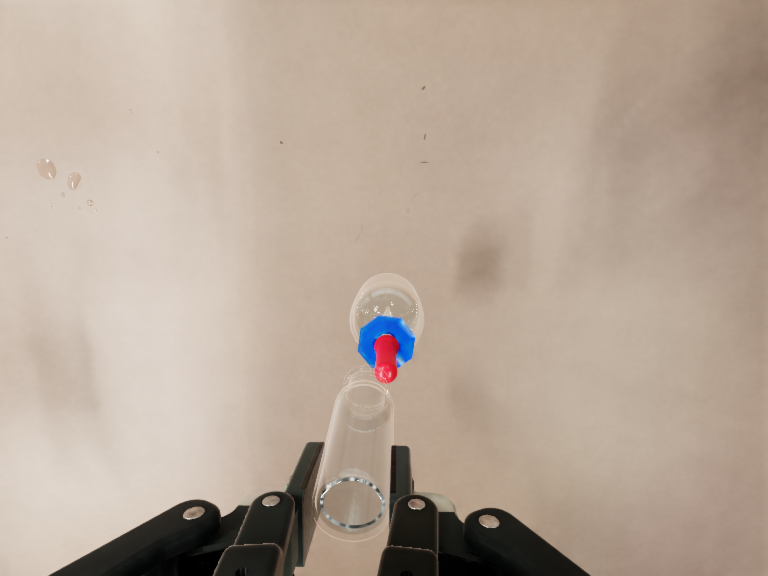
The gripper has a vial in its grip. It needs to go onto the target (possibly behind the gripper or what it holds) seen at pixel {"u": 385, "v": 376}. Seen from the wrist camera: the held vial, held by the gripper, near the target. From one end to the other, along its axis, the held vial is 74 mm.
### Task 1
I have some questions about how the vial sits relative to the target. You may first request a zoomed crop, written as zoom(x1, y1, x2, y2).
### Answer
zoom(310, 330, 410, 430)
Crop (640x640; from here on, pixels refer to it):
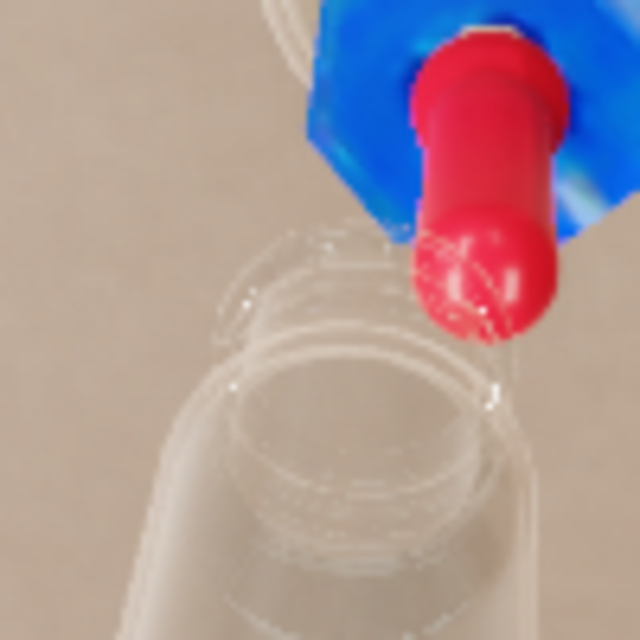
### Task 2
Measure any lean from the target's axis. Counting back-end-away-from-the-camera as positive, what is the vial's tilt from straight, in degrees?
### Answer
6 degrees
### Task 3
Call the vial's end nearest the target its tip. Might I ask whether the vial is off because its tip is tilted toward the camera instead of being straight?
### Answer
Yes
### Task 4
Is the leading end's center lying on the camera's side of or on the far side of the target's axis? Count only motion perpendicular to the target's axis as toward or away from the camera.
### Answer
camera's side
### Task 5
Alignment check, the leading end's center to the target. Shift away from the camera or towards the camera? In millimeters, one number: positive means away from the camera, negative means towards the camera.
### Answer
3
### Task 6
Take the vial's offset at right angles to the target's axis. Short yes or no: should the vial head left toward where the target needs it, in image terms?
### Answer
No
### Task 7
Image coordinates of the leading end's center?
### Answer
(365, 347)
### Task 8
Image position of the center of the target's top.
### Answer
(485, 296)
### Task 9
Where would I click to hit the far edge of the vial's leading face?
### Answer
(356, 474)
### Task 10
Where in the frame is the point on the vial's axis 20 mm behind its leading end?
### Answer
(346, 505)
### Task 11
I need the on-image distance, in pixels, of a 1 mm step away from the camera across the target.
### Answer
11.0
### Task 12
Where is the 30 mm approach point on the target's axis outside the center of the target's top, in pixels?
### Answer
(479, 482)
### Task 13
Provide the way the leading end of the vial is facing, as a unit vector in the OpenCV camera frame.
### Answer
[0.03, -0.32, 0.95]
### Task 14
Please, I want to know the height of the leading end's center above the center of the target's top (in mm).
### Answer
16
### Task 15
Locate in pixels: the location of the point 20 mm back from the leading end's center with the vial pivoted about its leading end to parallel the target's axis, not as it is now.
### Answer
(348, 481)
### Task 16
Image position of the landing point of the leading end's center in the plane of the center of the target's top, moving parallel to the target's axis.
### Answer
(377, 257)
